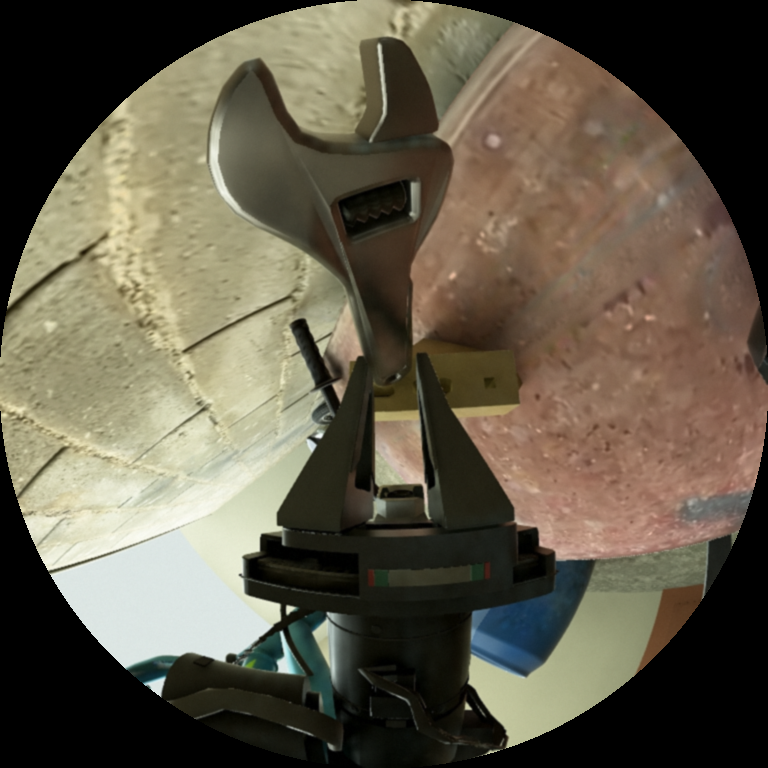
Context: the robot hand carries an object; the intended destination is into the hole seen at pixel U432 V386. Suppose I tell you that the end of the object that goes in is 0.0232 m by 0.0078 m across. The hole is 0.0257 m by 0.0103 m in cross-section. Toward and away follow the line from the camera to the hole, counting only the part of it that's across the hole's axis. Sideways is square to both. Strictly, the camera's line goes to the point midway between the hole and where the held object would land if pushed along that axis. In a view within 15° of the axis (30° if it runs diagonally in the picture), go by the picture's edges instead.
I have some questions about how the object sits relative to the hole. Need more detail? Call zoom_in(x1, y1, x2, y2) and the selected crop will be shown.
zoom_in(290, 240, 480, 430)
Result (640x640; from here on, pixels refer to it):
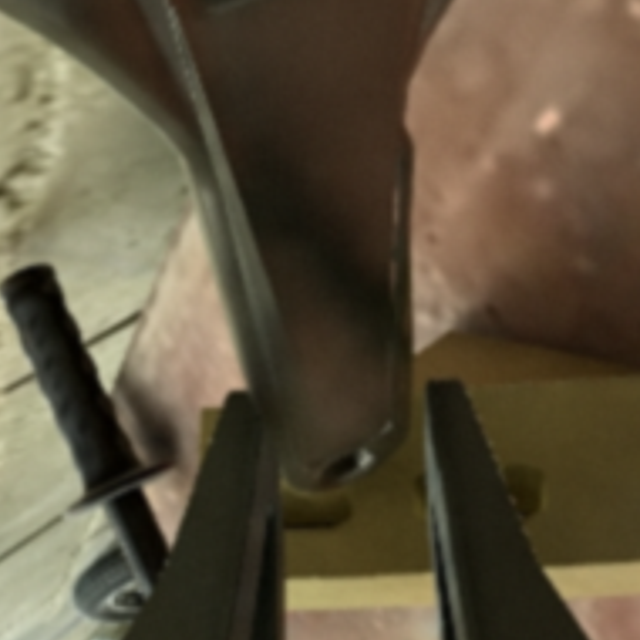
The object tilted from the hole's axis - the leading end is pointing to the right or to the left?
left
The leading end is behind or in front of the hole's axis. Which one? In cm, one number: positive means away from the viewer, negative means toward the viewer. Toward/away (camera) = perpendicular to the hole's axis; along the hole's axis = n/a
1.06
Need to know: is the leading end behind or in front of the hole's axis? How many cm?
behind, 1.06 cm
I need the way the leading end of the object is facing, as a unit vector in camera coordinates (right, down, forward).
[0.08, 0.28, 0.96]
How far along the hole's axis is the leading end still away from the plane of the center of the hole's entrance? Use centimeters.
Hard to tell when looking along the axis: roughly 0.40 to 2.20 cm. A look from the side would settle it.
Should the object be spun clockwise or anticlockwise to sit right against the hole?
clockwise
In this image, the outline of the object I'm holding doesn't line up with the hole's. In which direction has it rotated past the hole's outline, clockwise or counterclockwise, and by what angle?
Counterclockwise, 25°.
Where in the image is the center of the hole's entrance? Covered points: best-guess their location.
(479, 493)
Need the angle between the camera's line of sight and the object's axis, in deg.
18°
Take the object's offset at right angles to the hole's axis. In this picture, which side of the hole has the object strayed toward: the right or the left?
It has strayed toward the left.
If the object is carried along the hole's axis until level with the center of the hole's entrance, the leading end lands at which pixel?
(359, 486)
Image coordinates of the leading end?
(348, 469)
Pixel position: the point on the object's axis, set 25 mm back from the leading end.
(340, 420)
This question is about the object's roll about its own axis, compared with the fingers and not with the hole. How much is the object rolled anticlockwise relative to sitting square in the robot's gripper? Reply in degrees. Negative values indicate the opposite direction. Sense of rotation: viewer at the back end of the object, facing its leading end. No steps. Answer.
23
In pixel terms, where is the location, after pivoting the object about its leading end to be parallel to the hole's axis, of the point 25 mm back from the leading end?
(318, 425)
